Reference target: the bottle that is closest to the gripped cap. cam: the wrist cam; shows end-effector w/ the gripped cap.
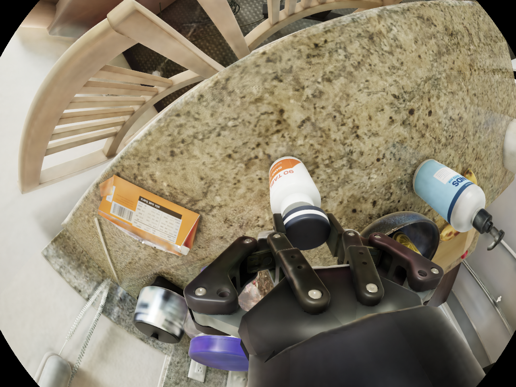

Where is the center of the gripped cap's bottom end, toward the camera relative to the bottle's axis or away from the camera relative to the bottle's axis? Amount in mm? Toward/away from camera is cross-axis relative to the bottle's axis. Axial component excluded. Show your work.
Leading end at (304, 223), bottle at (299, 217)
Gap along the axis ≈ 10.5 mm
Pushed straight on, it lands at (302, 216)
Its miss has a component of 0.2 px toward the camera
Scale that way ≈ 0.93 px/mm
Offset = 0.2 / 0.93 = 0.2 mm
So: toward, 0.2 mm

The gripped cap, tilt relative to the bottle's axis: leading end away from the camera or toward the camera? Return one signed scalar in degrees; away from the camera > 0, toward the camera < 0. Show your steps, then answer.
If it were straight, the gripped cap would be seen about 37° from end-on
It's seen about 47° from end-on
Its back end leans 47 - 37 = 10° away from the camera, so its leading end points toward the camera
So: -10

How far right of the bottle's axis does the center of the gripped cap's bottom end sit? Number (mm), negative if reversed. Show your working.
Leading end at (304, 223), bottle at (299, 217)
Gap along the axis ≈ 10.5 mm
Pushed straight on, it lands at (302, 216)
Its miss has a component of 3.1 px right
Scale that way ≈ 1.13 px/mm
Offset = 3.1 / 1.13 = 2.7 mm
So: +2.7

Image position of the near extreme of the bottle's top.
(295, 202)

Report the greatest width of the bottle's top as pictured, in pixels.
35 px

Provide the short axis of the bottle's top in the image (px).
29 px

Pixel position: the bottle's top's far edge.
(303, 230)

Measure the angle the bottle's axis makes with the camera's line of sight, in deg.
35°

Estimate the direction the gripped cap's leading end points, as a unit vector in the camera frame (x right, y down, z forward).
[0.03, -0.60, 0.80]
